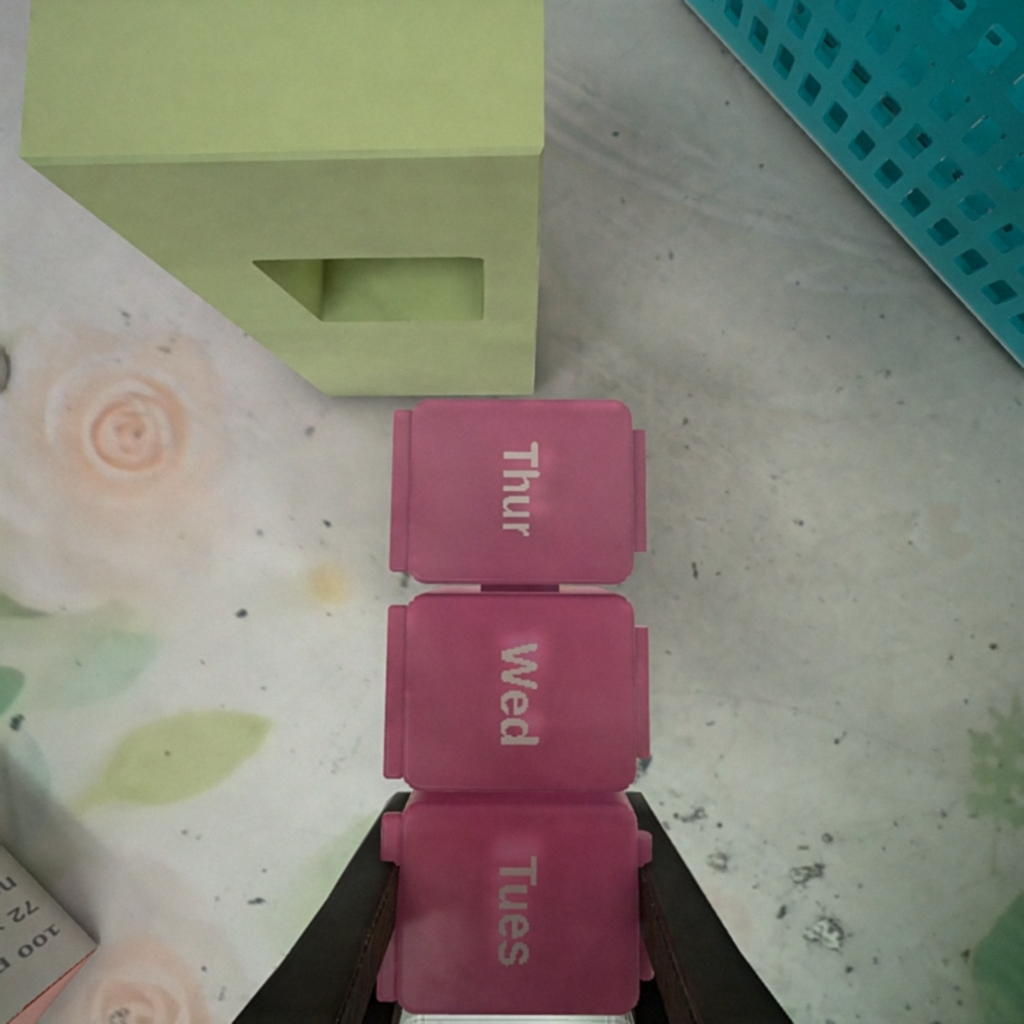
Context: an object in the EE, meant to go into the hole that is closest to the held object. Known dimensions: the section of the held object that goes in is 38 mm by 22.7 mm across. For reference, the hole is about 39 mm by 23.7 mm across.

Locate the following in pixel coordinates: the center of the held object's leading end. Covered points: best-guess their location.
(520, 417)
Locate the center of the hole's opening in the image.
(385, 293)
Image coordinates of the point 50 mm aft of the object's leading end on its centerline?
(520, 721)
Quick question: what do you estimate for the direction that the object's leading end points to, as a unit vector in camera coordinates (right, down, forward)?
[0.00, -1.00, 0.09]
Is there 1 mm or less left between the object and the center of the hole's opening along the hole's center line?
no
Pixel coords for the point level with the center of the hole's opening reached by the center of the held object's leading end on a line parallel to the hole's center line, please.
(520, 274)
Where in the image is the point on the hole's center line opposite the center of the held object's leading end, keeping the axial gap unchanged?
(383, 427)
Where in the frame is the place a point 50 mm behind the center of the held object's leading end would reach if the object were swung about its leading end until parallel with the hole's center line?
(520, 719)
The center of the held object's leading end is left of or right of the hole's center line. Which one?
right
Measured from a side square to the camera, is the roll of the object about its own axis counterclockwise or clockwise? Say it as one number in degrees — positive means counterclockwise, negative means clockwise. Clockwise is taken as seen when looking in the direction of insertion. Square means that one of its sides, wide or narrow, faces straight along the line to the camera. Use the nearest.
-0.7
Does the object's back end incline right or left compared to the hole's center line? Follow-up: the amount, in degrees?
left, 0.3 degrees
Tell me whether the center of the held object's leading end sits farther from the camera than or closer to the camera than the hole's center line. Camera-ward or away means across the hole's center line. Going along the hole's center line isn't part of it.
closer
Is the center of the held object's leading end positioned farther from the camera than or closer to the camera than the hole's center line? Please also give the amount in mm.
closer, 10 mm
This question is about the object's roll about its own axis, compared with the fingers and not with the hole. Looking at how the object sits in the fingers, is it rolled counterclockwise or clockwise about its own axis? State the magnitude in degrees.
clockwise, 0.5 degrees
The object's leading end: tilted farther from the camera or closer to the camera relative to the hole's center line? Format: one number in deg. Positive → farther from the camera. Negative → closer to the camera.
1.1
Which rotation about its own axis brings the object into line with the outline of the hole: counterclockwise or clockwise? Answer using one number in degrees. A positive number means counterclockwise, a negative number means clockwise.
1.4
